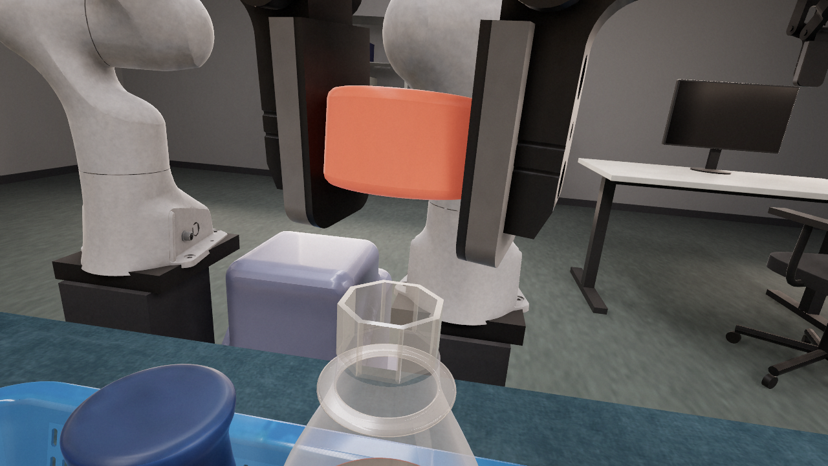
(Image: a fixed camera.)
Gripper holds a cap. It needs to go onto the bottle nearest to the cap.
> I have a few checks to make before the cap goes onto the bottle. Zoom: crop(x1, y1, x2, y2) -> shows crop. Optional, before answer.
crop(150, 50, 540, 440)
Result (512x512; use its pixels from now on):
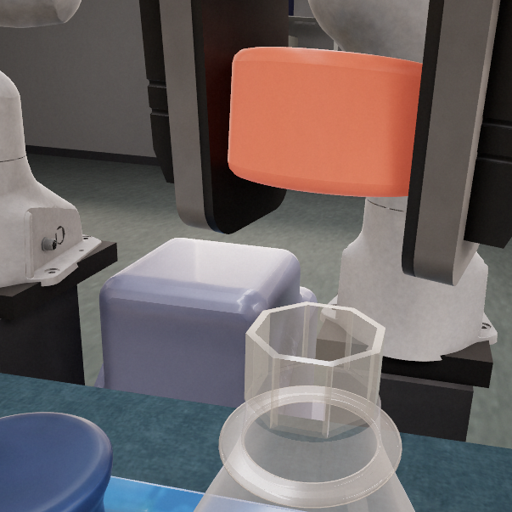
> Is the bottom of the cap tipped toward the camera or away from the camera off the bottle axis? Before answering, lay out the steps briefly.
If it were straight, the cap would be seen about 79° from end-on
It's seen about 83° from end-on
Its upper end leans 83 - 79 = 4° away from the camera, so its bottom points toward the camera
So: Toward
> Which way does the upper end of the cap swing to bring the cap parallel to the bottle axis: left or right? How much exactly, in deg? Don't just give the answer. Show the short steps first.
Bottom at [331, 181]
10 mm back along its center line: [337, 110]
If it were straight, that would be at [335, 110]
The difference has a component of 2.0 px right
At about 7.19 px/mm, that's 2.0 / 7.19 = 0.3 mm
Its upper end leans asin(0.3 / 10) = 2° that way, so its bottom points left
So: Left, 2°
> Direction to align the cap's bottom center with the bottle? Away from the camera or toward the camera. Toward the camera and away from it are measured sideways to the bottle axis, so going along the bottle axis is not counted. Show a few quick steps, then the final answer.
Bottom at [331, 181], bottle at [317, 330]
Gap along the axis ≈ 27.3 mm
Pushed straight on, it lands at [320, 350]
Its miss has a component of 20.4 px toward the camera
Scale that way ≈ 2.85 px/mm
Offset = 20.4 / 2.85 = 7.2 mm
So: Away
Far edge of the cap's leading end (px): [331, 170]
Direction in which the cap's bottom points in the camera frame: [-0.10, 0.97, 0.23]
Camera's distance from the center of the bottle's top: 9.6 cm
